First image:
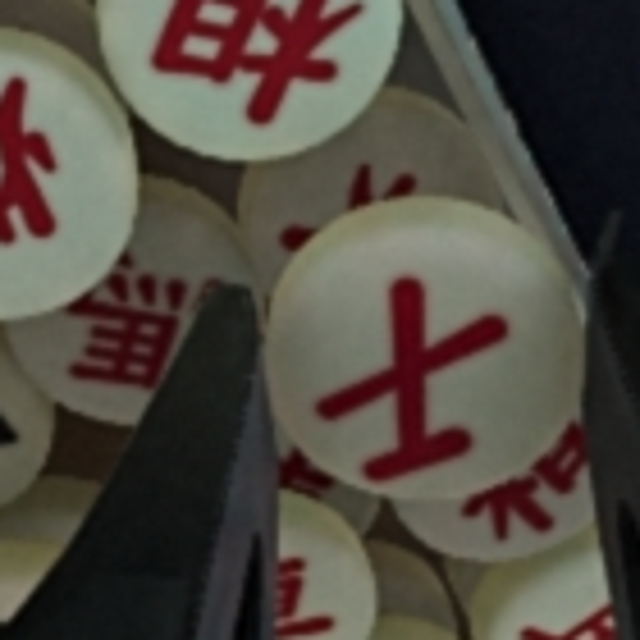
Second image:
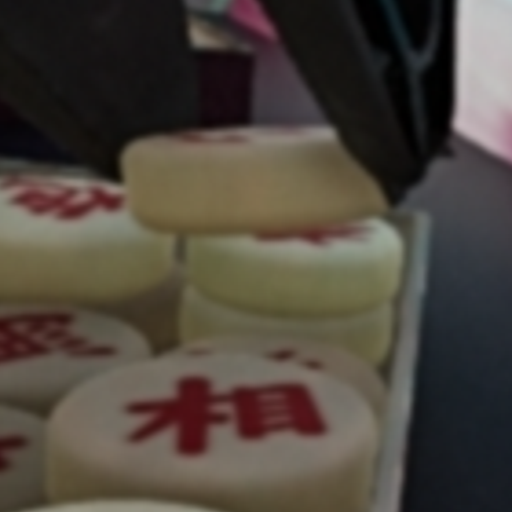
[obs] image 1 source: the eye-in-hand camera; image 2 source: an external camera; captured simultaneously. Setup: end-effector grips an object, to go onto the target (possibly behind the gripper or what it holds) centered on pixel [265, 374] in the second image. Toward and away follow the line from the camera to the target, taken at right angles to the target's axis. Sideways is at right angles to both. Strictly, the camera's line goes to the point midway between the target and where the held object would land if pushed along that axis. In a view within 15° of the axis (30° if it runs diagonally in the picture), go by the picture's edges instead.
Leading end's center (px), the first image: (423, 328)
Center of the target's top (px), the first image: (379, 232)
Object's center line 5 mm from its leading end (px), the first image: (424, 355)
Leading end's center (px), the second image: (270, 220)
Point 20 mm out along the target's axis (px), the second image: (277, 206)
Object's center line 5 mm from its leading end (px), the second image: (265, 174)
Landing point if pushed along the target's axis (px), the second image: (259, 375)
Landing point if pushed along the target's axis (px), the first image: (376, 238)

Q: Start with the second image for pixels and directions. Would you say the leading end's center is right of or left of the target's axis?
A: Left

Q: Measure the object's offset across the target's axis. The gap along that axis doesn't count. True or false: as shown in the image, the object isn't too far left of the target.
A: False

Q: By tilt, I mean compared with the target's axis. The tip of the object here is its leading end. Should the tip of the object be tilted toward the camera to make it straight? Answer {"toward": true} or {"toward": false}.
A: {"toward": false}

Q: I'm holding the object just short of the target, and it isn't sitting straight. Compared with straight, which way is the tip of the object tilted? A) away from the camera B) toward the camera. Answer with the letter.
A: B

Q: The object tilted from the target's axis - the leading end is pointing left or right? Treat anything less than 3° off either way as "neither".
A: Right

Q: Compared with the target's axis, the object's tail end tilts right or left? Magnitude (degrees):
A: 9° left
